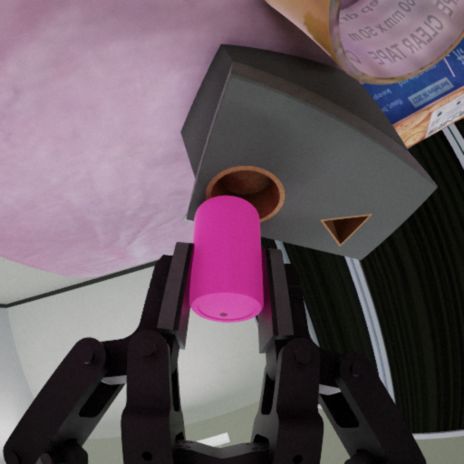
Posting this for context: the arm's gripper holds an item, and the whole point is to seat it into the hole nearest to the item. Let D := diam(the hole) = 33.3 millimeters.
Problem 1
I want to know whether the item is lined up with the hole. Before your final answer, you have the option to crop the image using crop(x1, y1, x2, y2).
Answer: crop(100, 160, 310, 370)
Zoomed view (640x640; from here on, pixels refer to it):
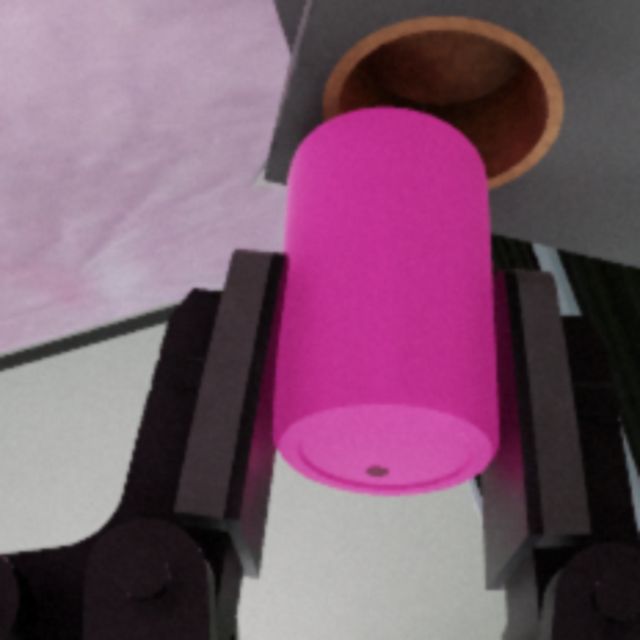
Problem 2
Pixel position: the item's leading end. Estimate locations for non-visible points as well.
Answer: x=387, y=185
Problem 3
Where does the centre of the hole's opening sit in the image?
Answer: x=443, y=116
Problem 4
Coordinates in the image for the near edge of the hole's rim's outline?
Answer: x=447, y=28
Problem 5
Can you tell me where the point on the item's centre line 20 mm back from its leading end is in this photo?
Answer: x=383, y=282
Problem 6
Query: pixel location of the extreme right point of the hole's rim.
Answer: x=547, y=118
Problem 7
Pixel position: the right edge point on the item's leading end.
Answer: x=486, y=187
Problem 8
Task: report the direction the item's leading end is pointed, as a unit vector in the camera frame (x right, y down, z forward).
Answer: [0.01, -0.71, 0.70]
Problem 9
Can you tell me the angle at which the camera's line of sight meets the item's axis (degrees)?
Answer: 43
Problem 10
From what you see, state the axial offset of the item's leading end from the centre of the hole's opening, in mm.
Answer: 6
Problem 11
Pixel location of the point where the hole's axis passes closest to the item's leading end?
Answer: x=444, y=142
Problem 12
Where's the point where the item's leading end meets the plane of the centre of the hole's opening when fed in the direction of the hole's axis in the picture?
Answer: x=389, y=159
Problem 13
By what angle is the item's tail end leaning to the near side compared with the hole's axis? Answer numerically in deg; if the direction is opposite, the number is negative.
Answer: 5
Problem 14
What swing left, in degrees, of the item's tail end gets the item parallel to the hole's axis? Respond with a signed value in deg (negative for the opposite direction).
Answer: 1
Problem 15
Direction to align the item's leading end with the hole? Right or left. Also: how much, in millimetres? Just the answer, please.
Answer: 9 mm right
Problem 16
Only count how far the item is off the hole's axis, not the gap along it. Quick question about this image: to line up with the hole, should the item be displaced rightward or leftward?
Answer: It should be displaced rightward.
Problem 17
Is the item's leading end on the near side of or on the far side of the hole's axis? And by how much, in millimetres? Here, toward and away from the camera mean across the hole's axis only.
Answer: 10 mm to the far side
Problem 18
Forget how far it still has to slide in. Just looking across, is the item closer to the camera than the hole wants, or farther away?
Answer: farther away
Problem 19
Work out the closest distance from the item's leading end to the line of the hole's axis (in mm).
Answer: 13
